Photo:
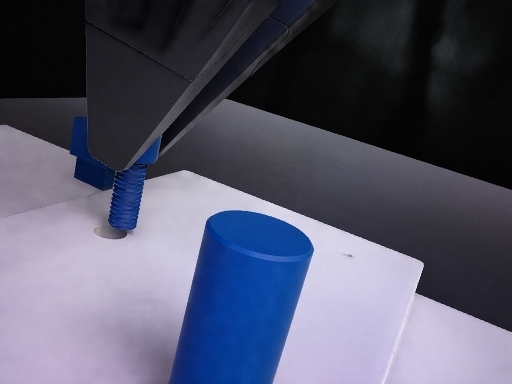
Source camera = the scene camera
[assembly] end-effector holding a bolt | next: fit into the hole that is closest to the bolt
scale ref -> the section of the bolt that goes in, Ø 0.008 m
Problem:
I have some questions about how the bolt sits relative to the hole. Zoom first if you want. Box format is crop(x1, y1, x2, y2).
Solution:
crop(60, 130, 200, 270)
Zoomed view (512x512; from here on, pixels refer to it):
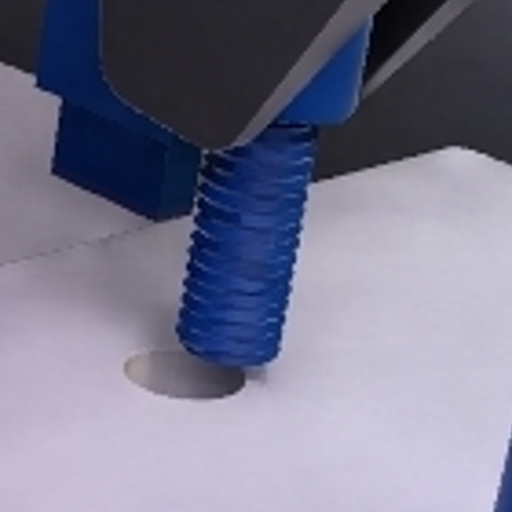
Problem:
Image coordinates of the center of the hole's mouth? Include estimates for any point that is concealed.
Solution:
[185, 372]
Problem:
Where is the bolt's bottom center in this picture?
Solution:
[227, 343]
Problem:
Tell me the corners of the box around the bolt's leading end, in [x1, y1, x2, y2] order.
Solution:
[174, 321, 279, 366]
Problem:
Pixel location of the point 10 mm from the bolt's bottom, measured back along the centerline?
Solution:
[247, 225]
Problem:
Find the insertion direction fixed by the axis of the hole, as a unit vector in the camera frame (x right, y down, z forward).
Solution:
[-0.24, 0.92, 0.30]
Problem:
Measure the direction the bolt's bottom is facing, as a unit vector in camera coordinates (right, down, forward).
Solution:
[-0.24, 0.92, 0.31]
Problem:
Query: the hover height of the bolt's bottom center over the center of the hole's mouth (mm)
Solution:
2.6
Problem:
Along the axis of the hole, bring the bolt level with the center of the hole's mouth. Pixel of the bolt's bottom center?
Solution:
[222, 373]
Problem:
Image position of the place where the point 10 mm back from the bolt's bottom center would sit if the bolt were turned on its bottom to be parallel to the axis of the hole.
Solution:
[248, 225]
